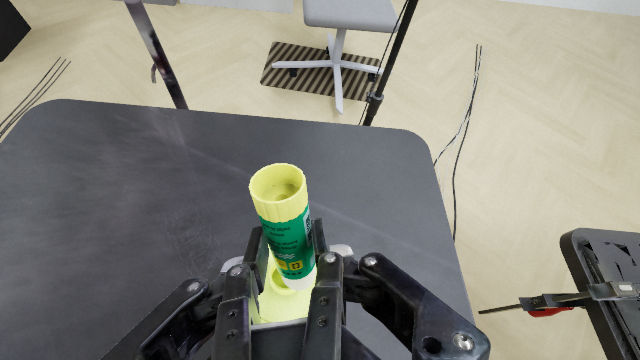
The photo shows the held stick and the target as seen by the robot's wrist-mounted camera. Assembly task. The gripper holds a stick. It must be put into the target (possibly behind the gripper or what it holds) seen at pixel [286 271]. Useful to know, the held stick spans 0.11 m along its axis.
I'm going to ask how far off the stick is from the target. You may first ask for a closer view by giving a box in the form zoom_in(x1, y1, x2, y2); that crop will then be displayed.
zoom_in(200, 200, 360, 360)
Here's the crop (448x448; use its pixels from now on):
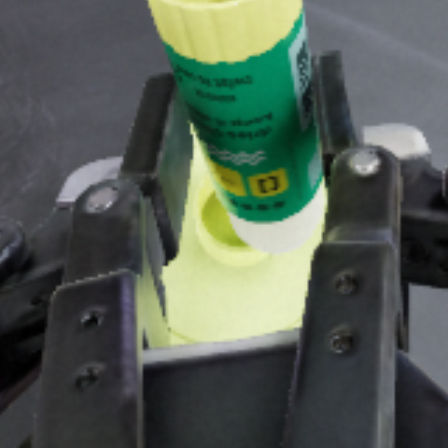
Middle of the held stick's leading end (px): [278, 212]
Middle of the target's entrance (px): [242, 201]
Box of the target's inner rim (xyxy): [198, 157, 286, 247]
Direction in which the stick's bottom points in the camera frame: [0.05, 0.71, 0.71]

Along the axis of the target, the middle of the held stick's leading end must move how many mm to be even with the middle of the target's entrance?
Can't tell exactly from nearly end-on: roughly 13 to 39 mm. A look from the side would help.
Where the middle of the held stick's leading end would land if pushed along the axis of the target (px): [274, 226]

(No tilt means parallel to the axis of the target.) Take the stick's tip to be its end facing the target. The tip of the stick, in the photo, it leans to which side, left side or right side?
right

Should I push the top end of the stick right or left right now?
Right

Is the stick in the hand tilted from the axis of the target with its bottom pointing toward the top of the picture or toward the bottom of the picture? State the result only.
Down

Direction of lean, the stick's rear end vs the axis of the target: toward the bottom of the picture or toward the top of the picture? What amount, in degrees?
Up, 13 deg

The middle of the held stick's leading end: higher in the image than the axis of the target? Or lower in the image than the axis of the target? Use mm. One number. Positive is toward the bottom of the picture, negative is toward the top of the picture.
7.3

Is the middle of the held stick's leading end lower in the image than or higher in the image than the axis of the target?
Lower
